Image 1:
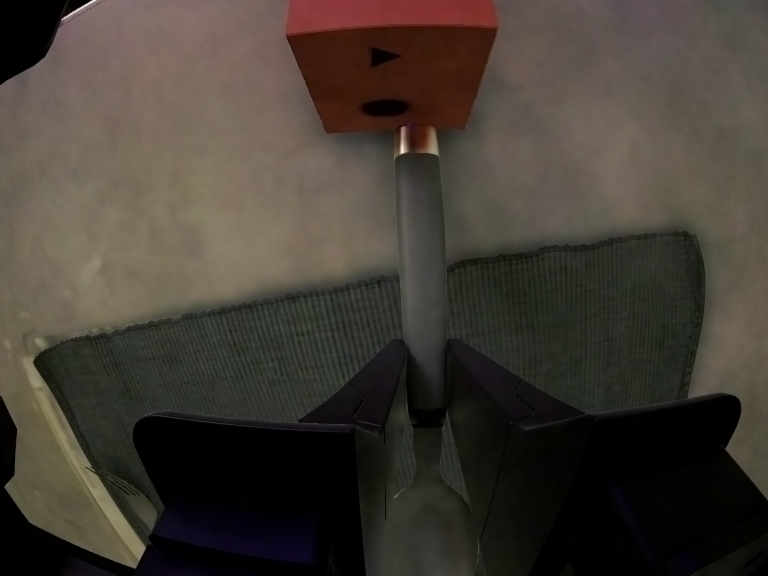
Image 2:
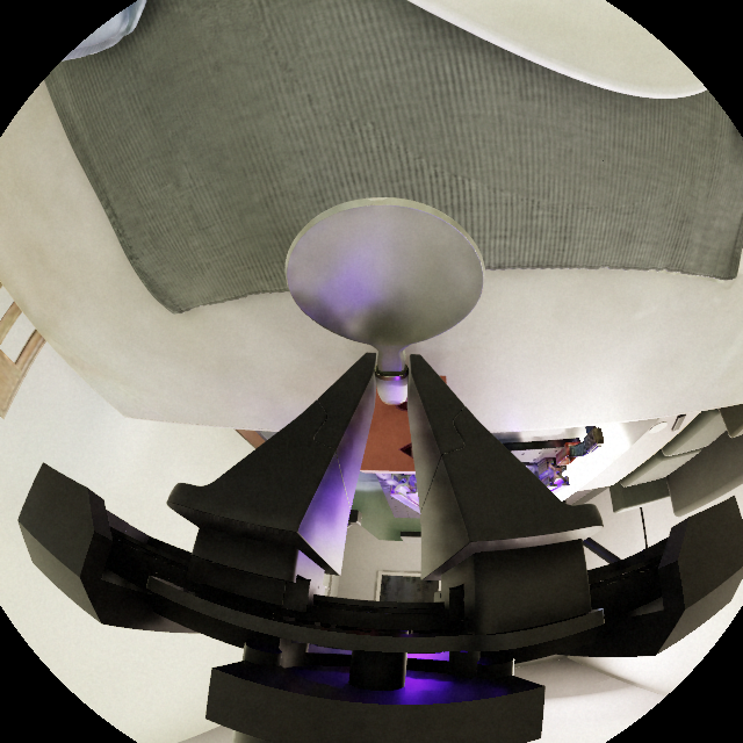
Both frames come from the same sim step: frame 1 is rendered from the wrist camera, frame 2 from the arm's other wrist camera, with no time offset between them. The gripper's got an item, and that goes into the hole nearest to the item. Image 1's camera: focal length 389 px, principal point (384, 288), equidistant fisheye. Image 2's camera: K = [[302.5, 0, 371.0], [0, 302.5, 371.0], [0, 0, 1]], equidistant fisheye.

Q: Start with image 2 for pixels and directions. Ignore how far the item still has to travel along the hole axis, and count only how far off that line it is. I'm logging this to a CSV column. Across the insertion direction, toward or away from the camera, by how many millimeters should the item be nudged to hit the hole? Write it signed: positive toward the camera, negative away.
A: -1
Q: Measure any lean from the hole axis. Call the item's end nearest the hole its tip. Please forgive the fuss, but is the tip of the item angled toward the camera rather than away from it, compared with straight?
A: No
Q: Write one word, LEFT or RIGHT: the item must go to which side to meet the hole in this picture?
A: RIGHT
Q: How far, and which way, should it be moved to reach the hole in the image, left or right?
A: 10 mm right
